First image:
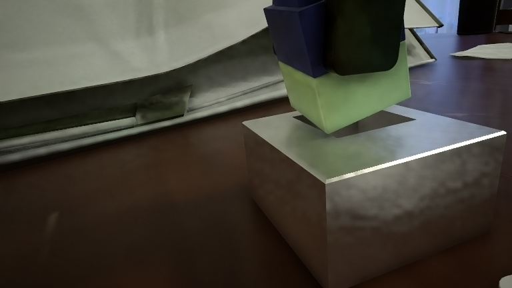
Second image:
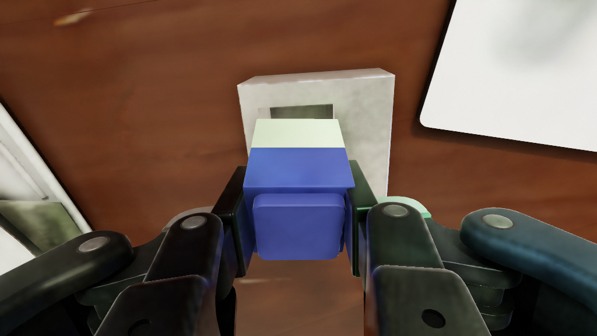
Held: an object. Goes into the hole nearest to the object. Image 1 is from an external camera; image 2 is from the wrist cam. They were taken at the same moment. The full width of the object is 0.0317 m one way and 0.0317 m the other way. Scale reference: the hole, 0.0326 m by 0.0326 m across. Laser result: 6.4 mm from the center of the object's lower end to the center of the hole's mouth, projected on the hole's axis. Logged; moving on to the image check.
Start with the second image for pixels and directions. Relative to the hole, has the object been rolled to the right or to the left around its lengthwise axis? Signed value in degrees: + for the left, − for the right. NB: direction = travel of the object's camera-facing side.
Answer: -5
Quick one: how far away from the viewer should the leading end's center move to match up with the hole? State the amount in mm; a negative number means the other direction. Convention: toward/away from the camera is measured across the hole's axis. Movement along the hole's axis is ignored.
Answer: -1.8
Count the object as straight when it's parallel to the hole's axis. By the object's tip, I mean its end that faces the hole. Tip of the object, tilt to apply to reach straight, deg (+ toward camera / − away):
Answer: -13°
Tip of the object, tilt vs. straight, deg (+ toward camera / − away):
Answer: 13°
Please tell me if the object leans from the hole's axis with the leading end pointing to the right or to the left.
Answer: Left
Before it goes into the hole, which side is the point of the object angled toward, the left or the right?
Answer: It's angled toward the left.
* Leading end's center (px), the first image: [345, 102]
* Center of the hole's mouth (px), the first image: [349, 118]
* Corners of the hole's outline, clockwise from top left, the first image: [291, 116], [358, 103], [417, 119], [337, 138]
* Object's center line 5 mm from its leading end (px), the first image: [342, 90]
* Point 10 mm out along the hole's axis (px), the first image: [349, 92]
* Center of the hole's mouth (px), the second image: [298, 142]
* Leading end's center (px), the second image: [296, 151]
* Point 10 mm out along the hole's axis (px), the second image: [296, 150]
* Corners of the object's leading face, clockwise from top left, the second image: [256, 118], [337, 118], [330, 179], [262, 179]
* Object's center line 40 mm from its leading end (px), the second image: [298, 225]
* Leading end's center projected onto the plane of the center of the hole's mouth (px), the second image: [298, 146]
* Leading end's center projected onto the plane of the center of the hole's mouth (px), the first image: [345, 118]
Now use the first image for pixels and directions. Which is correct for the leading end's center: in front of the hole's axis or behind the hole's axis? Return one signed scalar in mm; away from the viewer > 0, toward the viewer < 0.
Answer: -1.0
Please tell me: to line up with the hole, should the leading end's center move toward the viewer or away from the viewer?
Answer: Away
